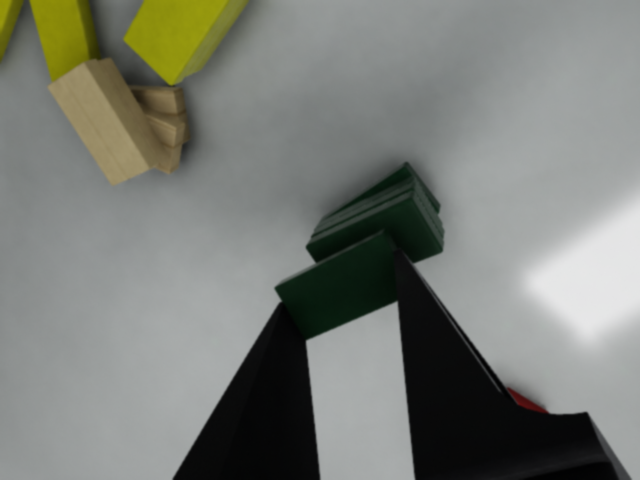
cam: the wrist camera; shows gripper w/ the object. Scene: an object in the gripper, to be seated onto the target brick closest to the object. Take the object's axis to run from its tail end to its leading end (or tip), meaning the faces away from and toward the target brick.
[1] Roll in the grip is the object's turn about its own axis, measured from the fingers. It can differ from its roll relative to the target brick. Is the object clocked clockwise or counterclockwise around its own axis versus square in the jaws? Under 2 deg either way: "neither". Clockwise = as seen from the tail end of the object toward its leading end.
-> neither
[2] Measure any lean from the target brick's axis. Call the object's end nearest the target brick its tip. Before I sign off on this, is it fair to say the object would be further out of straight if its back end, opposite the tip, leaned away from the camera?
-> No
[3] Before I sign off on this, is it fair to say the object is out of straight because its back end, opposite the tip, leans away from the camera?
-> No
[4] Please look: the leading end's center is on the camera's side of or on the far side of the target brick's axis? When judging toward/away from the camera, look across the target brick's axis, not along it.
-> far side
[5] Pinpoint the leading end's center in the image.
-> (346,282)
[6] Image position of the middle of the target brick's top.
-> (370,250)
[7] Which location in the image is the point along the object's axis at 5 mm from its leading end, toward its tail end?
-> (343,288)
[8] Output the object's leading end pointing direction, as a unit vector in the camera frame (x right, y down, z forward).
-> [0.29, -0.29, 0.91]
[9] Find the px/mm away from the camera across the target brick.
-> 2.5
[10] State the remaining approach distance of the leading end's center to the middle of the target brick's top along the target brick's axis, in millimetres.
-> 6.6 mm
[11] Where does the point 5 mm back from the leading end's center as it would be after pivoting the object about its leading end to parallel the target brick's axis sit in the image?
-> (343,291)
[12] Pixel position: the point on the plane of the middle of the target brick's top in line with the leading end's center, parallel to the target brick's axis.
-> (351,272)
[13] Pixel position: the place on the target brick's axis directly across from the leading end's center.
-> (366,260)
